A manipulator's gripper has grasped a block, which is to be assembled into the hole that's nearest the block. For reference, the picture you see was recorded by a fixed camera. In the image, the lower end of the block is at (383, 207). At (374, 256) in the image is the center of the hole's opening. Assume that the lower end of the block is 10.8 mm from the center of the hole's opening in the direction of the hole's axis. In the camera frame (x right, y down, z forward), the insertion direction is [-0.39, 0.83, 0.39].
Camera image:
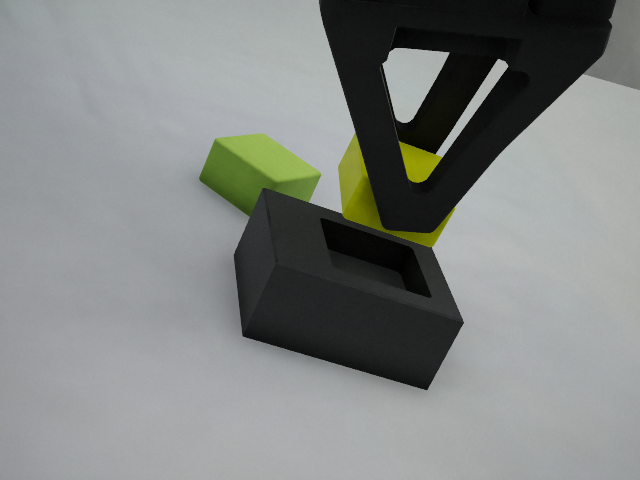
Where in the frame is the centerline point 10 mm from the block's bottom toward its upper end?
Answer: (398, 179)
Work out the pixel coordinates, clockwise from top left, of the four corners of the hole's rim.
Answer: (319, 216), (412, 247), (433, 299), (332, 267)
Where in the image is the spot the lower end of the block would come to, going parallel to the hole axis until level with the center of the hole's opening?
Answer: (368, 238)
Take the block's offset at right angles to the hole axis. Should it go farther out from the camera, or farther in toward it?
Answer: Farther in toward the camera, 10 mm.
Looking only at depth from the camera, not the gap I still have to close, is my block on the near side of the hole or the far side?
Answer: It's on the far side.
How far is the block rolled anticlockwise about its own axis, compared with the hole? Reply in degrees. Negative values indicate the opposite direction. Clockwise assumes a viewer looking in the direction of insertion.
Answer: -2
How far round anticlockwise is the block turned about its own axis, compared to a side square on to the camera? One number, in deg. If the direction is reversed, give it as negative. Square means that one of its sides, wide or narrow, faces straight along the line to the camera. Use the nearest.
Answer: 19
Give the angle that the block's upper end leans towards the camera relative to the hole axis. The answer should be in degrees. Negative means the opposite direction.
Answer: 8
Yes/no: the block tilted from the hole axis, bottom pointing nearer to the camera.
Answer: no
